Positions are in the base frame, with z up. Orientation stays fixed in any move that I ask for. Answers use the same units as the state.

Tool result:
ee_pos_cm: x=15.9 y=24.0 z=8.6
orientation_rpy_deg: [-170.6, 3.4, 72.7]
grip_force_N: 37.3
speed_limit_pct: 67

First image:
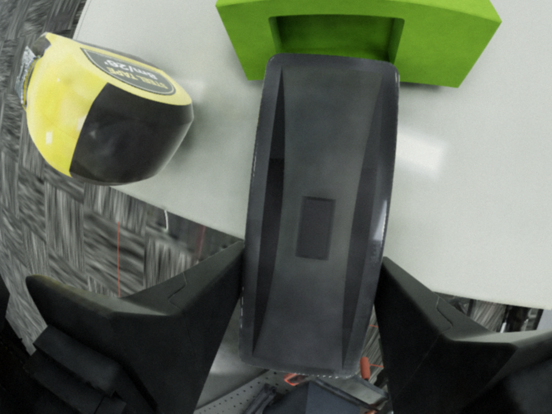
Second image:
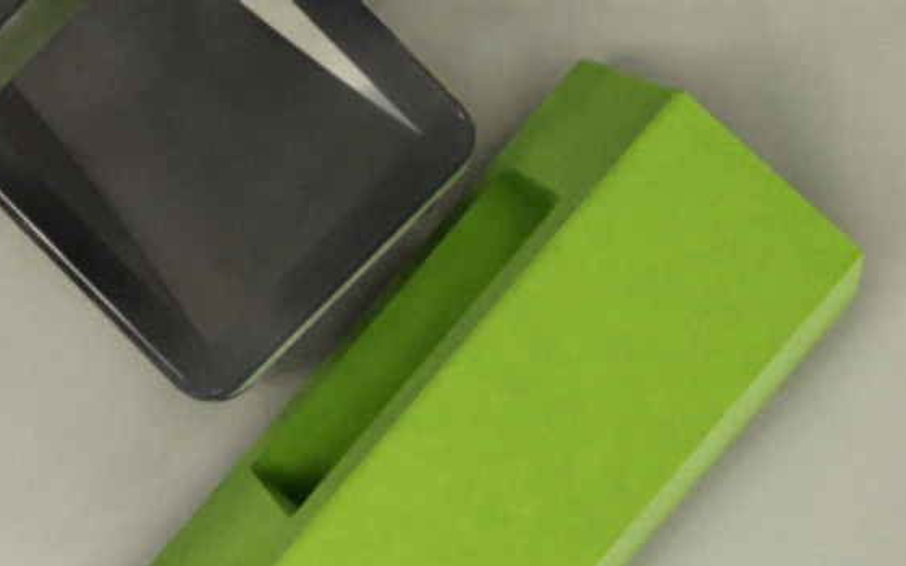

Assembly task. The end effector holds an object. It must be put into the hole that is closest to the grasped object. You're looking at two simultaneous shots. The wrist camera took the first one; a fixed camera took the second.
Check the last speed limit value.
67%

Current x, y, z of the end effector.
x=15.9 y=24.0 z=8.6
